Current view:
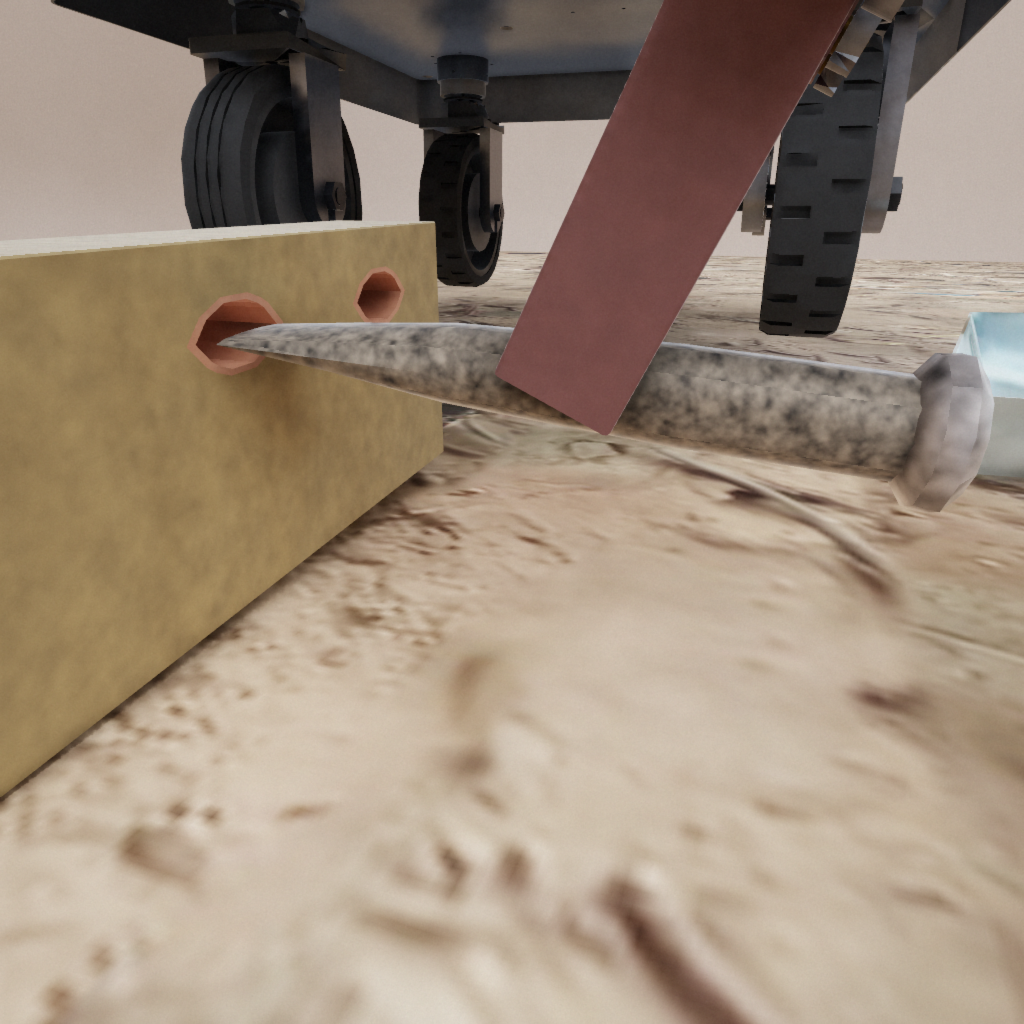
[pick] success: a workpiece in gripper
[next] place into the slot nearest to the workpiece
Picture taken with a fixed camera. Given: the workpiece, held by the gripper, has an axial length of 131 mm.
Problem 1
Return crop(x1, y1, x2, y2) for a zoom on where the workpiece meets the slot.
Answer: crop(110, 60, 530, 480)
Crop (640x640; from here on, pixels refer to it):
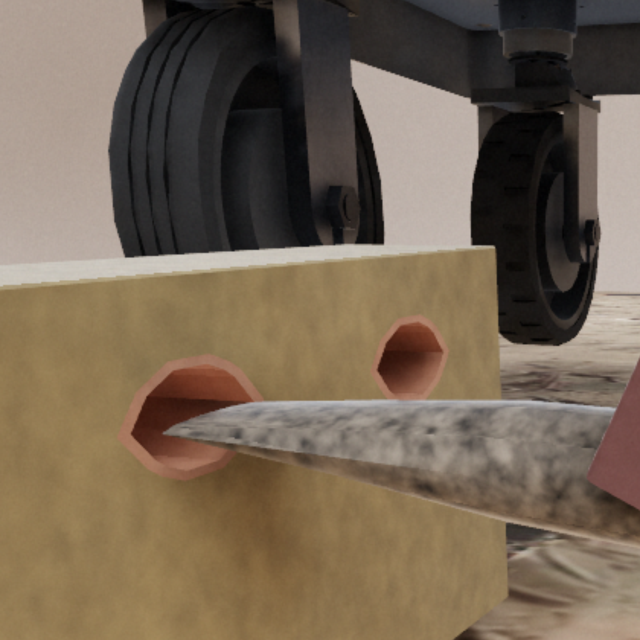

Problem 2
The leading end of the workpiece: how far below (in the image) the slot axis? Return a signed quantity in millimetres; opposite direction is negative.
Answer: -0.1

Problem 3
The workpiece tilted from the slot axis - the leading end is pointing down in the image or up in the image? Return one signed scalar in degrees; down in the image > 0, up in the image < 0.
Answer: -4

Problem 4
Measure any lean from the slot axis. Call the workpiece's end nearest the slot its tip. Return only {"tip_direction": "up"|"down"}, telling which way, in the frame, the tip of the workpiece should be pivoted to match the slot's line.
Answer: {"tip_direction": "down"}

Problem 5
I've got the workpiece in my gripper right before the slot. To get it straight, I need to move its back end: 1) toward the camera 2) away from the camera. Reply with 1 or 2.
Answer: 1
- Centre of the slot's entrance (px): (197, 416)
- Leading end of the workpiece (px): (216, 417)
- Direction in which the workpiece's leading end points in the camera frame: [-0.96, -0.18, 0.20]
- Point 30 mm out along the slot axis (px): (405, 429)
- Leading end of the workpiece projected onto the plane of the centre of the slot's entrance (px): (195, 416)
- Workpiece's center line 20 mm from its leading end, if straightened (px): (354, 425)
